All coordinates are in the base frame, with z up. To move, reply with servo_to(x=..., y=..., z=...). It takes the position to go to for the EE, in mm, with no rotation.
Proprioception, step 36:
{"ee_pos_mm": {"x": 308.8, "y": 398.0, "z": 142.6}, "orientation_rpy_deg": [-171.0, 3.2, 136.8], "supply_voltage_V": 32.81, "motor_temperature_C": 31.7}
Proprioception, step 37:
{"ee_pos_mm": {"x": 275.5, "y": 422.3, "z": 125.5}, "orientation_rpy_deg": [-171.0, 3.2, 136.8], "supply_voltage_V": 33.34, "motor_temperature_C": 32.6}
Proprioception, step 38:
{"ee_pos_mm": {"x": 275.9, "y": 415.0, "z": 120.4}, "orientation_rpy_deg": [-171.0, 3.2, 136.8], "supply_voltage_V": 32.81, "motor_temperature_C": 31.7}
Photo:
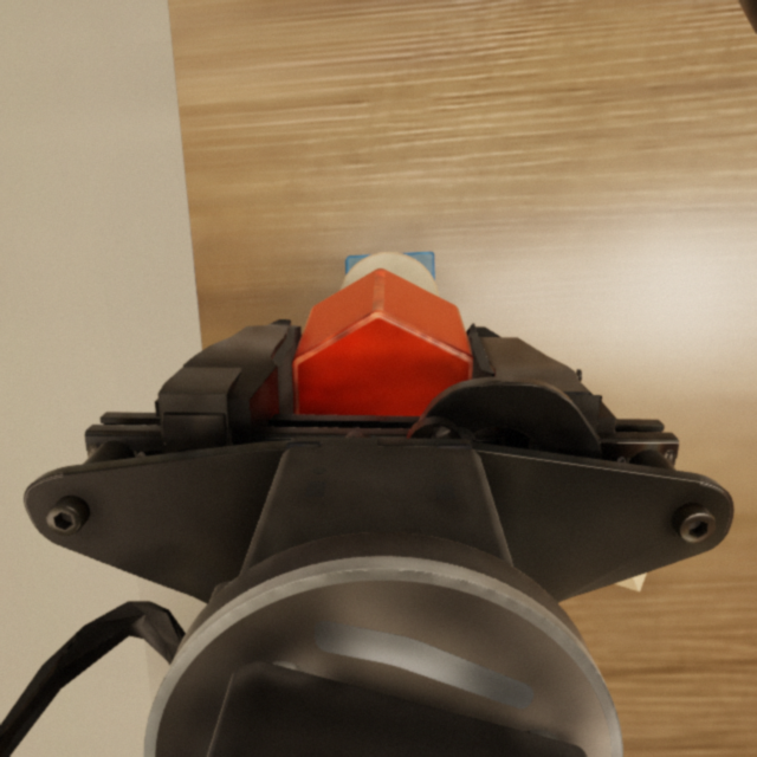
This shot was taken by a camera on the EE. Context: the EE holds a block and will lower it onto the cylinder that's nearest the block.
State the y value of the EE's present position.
415.0

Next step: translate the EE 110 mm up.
servo_to(x=275.9, y=415.0, z=230.4)
